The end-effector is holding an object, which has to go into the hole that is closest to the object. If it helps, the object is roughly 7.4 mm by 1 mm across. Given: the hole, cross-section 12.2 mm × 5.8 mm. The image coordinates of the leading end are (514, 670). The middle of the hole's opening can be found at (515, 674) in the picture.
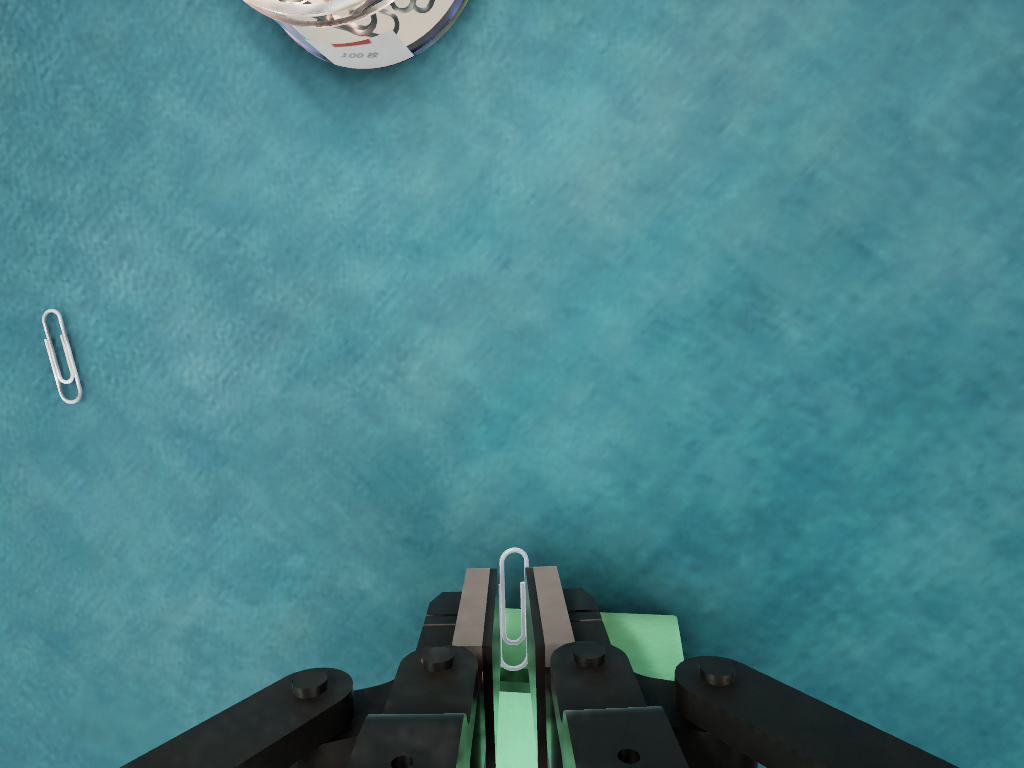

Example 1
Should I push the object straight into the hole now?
No. Roll the object 17.6° clockwise, as seen from its rear end. Then guide it straight in.
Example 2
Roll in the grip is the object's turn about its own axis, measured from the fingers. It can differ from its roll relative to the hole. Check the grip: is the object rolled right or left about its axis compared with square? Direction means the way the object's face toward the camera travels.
Right
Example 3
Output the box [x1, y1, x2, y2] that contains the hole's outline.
[486, 666, 544, 683]
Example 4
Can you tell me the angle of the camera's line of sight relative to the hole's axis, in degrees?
61.5
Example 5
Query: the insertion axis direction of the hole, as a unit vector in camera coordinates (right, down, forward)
[0.03, 0.99, 0.10]
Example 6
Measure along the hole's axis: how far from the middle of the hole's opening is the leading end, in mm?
0.9 mm
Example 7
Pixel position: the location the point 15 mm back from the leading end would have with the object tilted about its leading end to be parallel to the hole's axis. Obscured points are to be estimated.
(512, 605)
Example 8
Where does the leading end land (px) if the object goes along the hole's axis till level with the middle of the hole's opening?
(514, 674)
